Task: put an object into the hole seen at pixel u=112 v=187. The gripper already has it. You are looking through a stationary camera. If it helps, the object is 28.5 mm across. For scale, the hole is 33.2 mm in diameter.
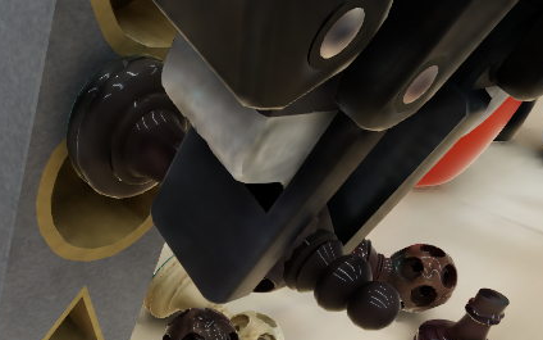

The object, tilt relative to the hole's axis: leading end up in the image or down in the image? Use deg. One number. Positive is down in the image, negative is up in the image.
-0.8
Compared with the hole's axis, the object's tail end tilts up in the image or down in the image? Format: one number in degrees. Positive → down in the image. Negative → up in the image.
0.8
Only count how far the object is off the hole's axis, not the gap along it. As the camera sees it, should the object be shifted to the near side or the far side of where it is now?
the far side
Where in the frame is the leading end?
(121, 120)
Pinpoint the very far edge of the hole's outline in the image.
(150, 214)
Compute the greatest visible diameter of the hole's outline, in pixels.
146 px
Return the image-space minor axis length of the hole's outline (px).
100 px
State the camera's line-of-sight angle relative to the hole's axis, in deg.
46.7 degrees
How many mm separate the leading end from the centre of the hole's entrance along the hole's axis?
2 mm
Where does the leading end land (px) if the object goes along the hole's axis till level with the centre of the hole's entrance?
(116, 116)
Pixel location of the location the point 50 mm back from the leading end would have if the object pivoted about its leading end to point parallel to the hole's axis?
(300, 250)
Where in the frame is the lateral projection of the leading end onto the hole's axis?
(117, 191)
